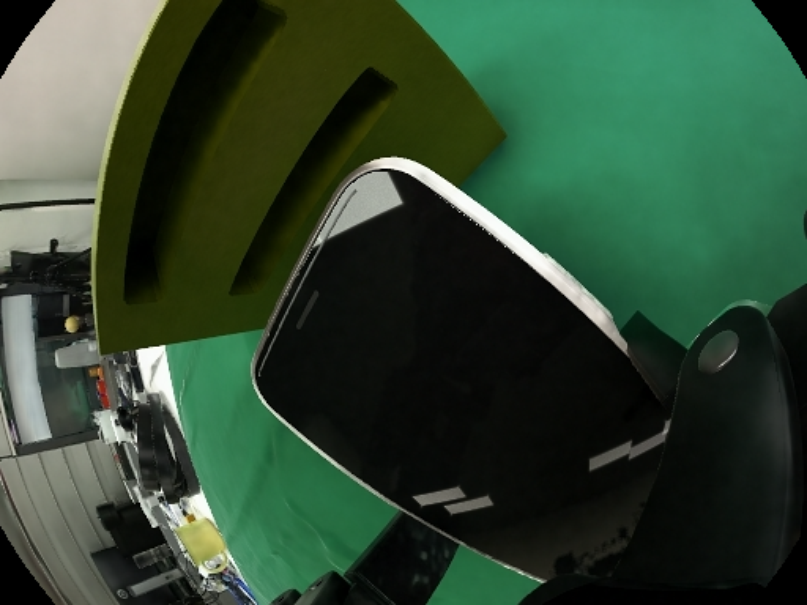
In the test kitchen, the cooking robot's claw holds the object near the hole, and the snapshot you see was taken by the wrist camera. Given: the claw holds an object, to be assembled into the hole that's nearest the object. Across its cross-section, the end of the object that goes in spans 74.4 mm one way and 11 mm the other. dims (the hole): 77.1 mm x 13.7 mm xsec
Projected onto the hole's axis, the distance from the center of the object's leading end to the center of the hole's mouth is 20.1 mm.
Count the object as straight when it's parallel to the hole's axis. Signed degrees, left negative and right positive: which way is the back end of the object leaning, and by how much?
+17°
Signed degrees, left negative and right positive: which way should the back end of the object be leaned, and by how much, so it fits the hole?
-17°
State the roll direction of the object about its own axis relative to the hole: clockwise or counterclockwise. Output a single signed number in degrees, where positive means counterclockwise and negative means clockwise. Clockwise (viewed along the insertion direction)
-2
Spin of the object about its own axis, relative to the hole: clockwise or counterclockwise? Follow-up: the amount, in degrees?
clockwise, 2°
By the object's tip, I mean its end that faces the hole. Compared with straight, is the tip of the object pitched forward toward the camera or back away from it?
The tip is pitched forward toward the camera.
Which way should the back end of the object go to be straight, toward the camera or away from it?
Toward the camera, by 10°.
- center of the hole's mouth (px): (297, 199)
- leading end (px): (294, 280)
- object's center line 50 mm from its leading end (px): (464, 418)
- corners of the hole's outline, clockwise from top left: (368, 62), (403, 88), (261, 293), (226, 296)
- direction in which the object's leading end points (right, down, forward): [-0.78, -0.62, 0.06]
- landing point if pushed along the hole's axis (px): (264, 224)
